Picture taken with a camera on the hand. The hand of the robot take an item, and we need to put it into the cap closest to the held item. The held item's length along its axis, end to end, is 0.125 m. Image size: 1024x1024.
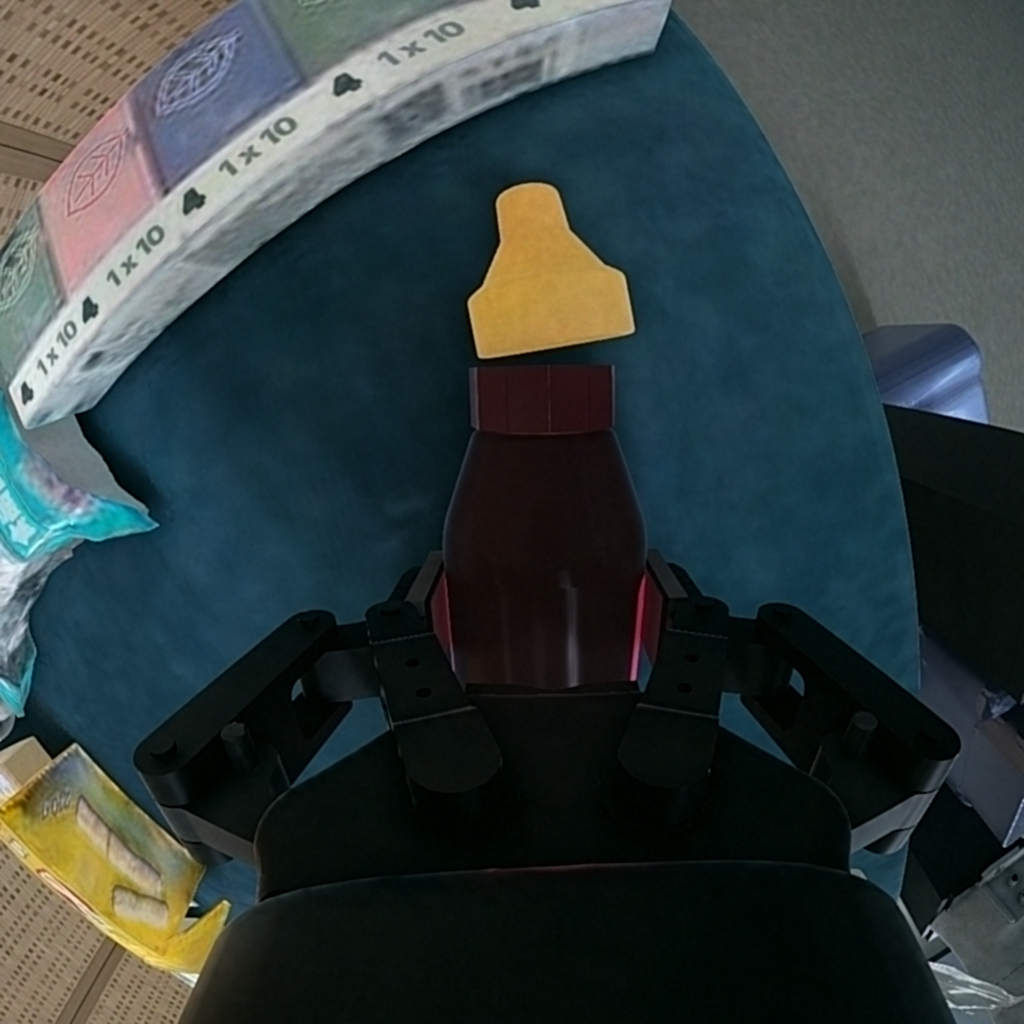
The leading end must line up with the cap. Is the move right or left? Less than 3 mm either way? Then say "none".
Right
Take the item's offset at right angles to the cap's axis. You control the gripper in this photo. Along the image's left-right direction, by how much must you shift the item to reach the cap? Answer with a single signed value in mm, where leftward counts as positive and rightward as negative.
-5 mm
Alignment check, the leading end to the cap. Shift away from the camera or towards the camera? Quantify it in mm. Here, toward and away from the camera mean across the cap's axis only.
Hard to tell from this view: probably between 14 mm towards and 13 mm away. A closer look or another angle would help.
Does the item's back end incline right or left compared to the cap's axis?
Left
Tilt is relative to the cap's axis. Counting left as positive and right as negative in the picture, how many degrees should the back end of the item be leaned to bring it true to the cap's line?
-9°
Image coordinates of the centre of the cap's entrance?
(556, 344)
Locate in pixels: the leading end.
(542, 365)
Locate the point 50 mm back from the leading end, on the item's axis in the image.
(544, 550)
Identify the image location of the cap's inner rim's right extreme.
(626, 333)
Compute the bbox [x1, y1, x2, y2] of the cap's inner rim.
[488, 332, 627, 357]
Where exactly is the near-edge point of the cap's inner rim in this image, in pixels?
(557, 341)
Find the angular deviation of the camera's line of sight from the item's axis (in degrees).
90 degrees
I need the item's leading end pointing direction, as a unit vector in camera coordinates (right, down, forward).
[-0.03, -0.96, -0.28]
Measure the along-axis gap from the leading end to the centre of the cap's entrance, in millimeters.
5 mm
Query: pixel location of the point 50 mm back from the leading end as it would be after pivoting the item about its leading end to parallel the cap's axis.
(573, 547)
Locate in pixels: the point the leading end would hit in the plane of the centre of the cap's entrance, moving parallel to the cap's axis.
(538, 346)
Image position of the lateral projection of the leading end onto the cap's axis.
(560, 362)
